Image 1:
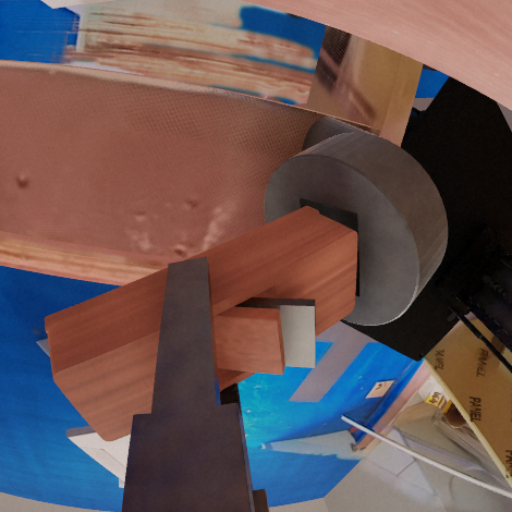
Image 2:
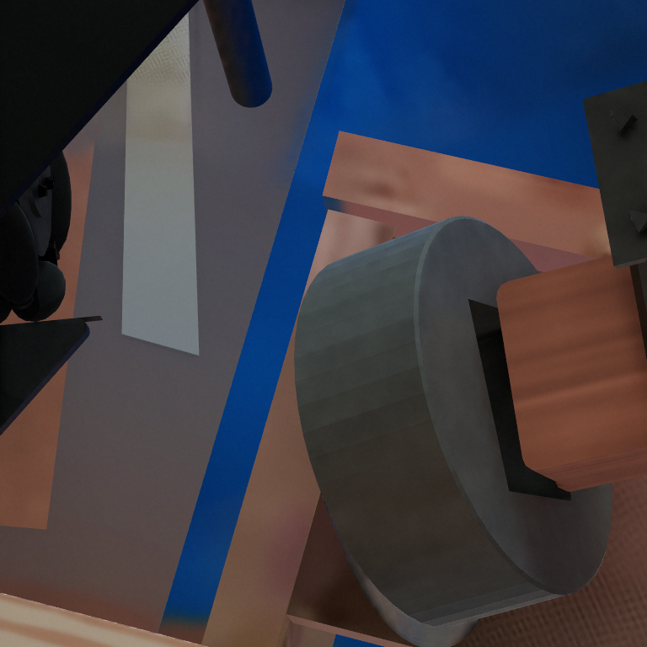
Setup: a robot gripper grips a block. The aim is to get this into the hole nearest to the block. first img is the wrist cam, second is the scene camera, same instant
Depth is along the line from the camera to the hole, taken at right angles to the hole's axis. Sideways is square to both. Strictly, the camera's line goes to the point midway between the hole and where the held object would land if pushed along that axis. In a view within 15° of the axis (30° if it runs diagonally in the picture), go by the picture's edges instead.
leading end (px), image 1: x=332, y=258
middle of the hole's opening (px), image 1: x=330, y=248
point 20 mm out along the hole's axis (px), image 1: x=299, y=273
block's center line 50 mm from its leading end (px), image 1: x=225, y=315
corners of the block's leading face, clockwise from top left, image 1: x=307, y=204, x=357, y=228, x=354, y=310, x=311, y=280
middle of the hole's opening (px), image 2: x=520, y=401
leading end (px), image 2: x=531, y=390
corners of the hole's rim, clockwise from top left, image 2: x=468, y=298, x=531, y=318, x=572, y=501, x=509, y=491
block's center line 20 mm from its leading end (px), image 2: x=622, y=369
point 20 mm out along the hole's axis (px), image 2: x=604, y=374
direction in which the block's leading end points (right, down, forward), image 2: [-0.91, 0.23, 0.35]
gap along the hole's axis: 4.9 mm
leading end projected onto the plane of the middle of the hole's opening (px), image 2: x=510, y=397
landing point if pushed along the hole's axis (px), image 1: x=339, y=252

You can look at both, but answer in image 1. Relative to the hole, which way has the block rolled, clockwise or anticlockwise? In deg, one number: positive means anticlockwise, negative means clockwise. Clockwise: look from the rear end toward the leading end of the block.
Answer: -2.1

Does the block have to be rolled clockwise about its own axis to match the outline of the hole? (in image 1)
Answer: no

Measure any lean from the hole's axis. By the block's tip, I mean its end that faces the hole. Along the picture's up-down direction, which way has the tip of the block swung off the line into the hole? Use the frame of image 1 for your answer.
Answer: Downward

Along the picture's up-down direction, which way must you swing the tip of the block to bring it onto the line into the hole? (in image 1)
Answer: Upward

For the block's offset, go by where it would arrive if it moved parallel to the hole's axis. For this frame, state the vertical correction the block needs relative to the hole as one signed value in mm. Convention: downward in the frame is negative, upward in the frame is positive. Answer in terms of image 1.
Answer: +3.6 mm

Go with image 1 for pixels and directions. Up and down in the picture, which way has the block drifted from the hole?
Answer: Down

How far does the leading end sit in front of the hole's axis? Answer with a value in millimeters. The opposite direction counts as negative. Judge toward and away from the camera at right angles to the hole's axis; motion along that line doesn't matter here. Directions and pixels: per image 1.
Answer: +2.7

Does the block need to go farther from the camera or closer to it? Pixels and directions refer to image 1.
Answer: Farther from the camera, by 2.7 mm.

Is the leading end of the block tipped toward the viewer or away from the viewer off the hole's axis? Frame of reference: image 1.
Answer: toward

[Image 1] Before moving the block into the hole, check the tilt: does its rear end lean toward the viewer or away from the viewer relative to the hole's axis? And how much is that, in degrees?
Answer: away, 4.2°
